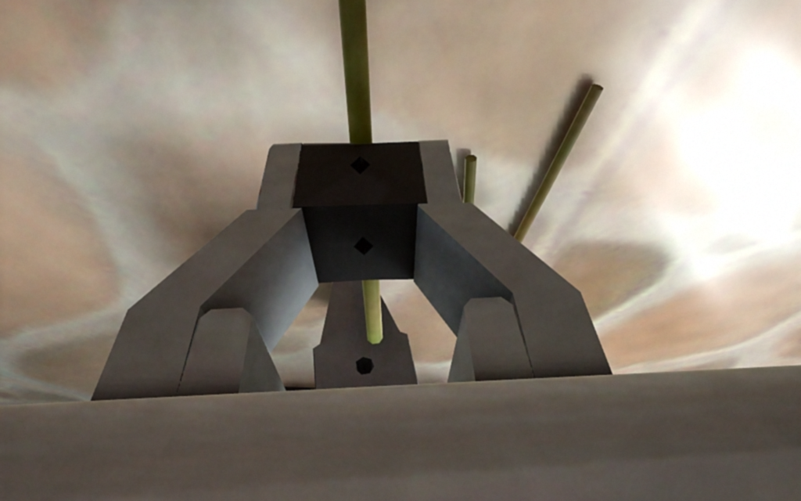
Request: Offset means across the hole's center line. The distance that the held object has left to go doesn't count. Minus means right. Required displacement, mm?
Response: 3 mm
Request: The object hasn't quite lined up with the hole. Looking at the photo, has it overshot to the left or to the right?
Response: It has overshot to the right.
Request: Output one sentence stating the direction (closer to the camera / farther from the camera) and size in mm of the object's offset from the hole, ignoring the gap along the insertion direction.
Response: The object is 3 mm farther from the camera.
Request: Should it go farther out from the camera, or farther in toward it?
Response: Farther in toward the camera, 3 mm.
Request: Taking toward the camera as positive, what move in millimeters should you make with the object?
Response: 3 mm
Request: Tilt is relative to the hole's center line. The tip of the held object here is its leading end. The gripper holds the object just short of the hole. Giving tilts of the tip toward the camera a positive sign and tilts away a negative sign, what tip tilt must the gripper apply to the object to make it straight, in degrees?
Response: -4.6°
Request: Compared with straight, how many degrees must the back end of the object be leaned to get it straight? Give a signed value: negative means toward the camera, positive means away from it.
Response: -4.6°
